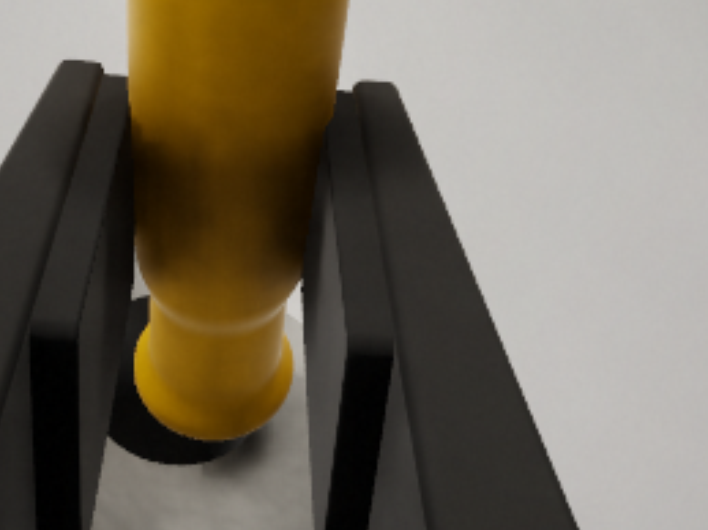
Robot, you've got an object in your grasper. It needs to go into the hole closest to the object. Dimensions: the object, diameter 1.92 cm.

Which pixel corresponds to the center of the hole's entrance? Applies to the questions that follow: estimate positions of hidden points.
[175, 375]
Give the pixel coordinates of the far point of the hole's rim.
[210, 302]
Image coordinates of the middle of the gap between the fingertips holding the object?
[223, 185]
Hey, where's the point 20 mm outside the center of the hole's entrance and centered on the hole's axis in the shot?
[209, 296]
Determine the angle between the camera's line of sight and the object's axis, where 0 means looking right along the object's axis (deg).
29.4°
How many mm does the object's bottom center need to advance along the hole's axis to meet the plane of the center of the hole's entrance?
2 mm
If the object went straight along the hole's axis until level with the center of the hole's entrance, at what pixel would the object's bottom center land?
[209, 382]
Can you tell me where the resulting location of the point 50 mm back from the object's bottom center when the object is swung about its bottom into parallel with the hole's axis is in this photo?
[333, 128]
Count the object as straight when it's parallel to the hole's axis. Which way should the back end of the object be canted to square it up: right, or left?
It should be canted right.
